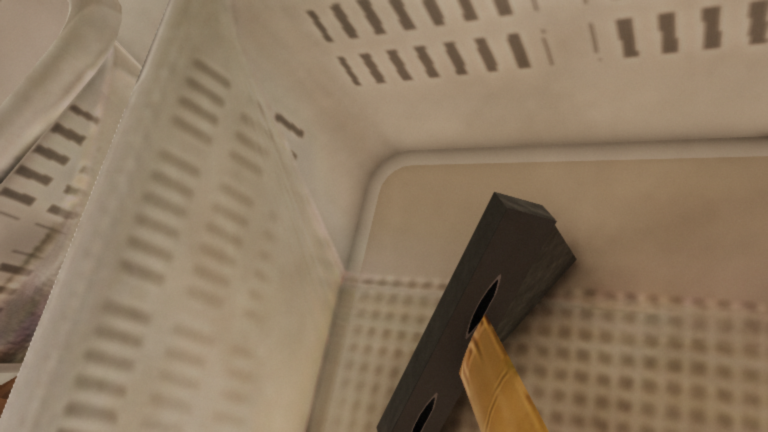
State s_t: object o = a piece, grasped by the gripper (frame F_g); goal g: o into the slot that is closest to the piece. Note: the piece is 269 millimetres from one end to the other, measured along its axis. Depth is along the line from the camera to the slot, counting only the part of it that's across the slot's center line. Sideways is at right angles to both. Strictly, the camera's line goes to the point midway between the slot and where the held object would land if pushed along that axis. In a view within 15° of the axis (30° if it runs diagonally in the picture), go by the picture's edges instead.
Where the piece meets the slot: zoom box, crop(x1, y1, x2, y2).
crop(370, 182, 620, 432)
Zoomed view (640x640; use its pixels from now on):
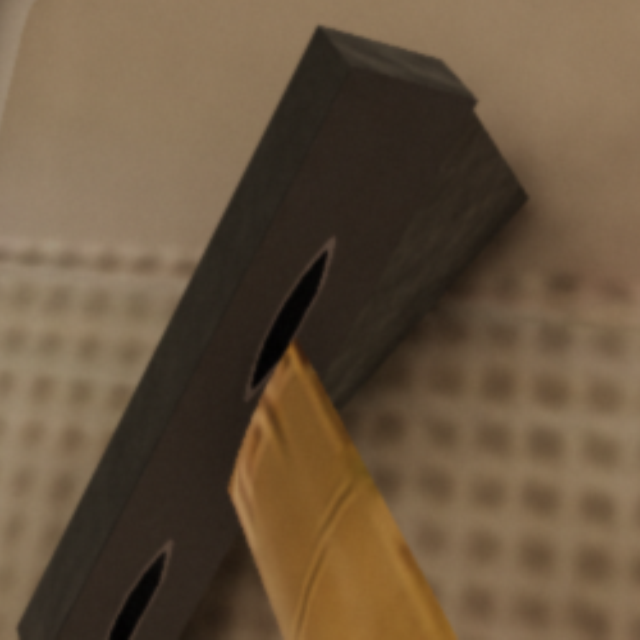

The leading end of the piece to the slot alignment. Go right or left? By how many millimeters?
Right, 12.7 mm

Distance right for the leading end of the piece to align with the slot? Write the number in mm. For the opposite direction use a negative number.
12.7

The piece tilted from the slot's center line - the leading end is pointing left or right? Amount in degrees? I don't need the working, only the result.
Right, 1°

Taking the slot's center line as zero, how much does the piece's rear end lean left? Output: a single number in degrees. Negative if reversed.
1

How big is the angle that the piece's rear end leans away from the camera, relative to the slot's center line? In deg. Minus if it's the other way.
-13

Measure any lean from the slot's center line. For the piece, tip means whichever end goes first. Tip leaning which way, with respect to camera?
Away from the camera.
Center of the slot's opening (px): (288, 321)
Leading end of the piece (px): (261, 414)
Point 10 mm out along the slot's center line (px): (306, 353)
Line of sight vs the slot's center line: 43°
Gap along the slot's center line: 21.5 mm
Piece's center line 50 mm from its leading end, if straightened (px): (368, 627)
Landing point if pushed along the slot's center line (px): (224, 341)
